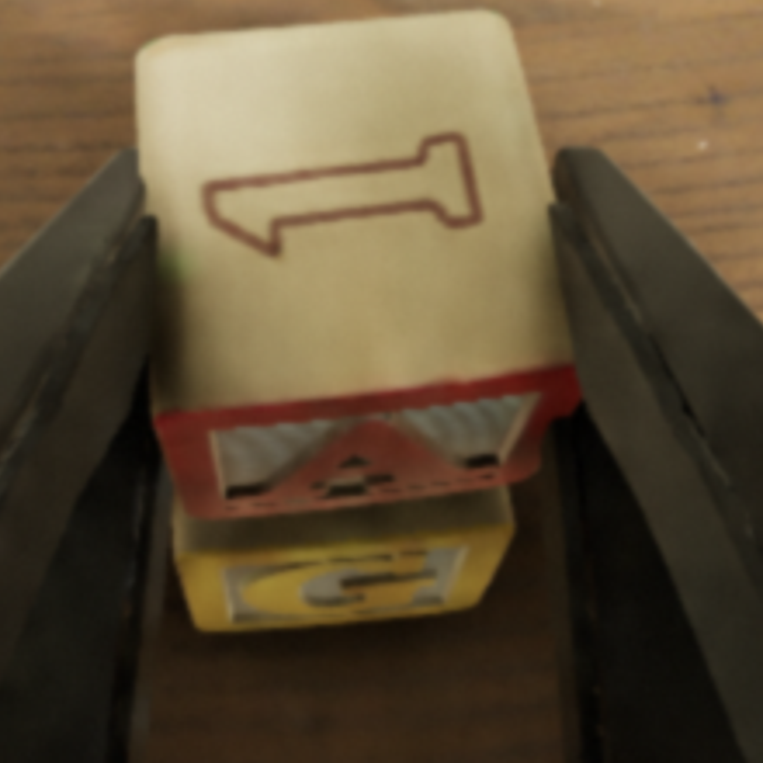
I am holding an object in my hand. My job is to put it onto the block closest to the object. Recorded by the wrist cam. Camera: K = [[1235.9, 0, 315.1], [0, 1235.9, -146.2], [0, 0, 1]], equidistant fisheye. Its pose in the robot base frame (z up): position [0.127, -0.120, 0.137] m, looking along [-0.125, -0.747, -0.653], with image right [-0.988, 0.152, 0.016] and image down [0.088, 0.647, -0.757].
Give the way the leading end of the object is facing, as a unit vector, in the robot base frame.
[-0.01, -0.08, -1.00]

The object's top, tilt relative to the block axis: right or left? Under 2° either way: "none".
none

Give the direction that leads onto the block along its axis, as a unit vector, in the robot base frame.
[0.00, 0.00, -1.00]

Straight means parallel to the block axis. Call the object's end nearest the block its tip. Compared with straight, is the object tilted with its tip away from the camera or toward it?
It's tilted with its tip away from the camera.

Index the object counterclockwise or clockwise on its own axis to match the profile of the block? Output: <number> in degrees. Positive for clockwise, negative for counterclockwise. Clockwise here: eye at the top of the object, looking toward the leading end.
1

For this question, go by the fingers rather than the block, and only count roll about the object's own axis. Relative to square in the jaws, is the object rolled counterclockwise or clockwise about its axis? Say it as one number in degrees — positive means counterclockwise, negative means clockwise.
8

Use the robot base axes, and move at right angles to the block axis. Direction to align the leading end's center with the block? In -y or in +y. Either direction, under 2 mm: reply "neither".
+y

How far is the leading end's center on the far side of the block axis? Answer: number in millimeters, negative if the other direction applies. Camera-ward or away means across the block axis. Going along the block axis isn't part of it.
3

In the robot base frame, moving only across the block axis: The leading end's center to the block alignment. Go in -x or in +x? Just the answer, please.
+x
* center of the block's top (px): (330, 392)
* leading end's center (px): (338, 348)
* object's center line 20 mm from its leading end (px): (346, 254)
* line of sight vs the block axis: 24°
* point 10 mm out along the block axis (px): (333, 345)
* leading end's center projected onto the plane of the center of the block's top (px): (337, 367)
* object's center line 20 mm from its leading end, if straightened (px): (346, 235)
